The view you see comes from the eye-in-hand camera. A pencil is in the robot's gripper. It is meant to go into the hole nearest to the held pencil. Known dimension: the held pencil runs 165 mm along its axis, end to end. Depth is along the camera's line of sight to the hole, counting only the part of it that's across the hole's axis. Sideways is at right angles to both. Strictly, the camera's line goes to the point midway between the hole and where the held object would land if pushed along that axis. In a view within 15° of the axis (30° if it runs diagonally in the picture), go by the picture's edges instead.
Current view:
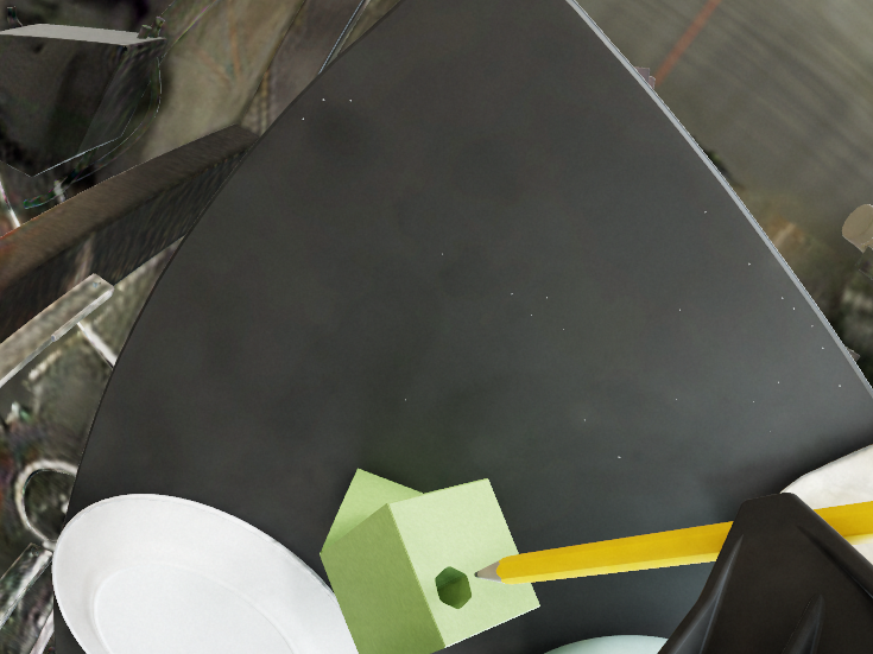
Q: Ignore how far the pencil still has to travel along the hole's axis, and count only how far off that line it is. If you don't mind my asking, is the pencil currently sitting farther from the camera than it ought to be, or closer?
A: closer

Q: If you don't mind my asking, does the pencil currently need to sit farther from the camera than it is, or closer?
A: farther

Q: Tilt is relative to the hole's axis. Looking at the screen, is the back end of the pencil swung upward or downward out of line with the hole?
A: downward

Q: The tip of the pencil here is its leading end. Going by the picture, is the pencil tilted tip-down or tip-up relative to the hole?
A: tip-up
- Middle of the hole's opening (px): (453, 587)
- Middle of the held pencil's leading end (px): (475, 574)
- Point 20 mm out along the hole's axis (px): (491, 569)
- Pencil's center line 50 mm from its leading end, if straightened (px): (592, 517)
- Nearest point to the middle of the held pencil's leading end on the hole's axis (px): (480, 574)
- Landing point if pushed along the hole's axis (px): (448, 588)
